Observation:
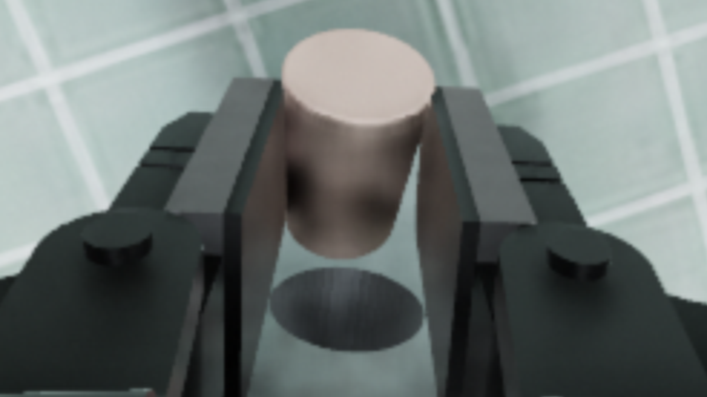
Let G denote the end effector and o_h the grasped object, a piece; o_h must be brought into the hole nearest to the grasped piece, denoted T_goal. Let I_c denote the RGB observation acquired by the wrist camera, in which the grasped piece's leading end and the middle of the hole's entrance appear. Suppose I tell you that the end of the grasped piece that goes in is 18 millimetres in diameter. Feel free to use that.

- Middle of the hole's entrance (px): (347, 305)
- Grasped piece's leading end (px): (339, 217)
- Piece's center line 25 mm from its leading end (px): (358, 83)
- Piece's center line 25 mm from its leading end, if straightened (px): (360, 49)
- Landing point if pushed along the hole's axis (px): (332, 278)

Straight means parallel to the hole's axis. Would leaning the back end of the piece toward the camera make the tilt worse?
Yes

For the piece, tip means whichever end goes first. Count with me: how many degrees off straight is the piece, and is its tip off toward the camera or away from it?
24 degrees, away from the camera.

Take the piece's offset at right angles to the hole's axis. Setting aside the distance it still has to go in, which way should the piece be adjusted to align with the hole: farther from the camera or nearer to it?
Nearer

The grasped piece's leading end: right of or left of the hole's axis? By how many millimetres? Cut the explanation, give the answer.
Left, 3 mm

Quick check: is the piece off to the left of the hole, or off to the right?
It's off to the left.
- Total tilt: 24 deg
